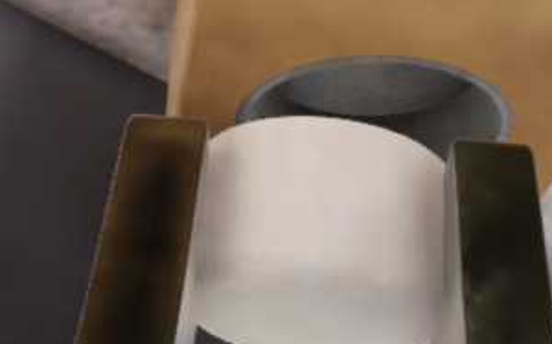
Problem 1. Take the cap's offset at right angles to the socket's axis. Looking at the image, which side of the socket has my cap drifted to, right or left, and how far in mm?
Left, 5 mm
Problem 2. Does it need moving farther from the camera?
Yes.
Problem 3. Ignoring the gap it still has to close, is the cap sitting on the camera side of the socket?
Yes
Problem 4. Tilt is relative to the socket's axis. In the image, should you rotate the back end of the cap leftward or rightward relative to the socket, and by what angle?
Rightward, 4.9°
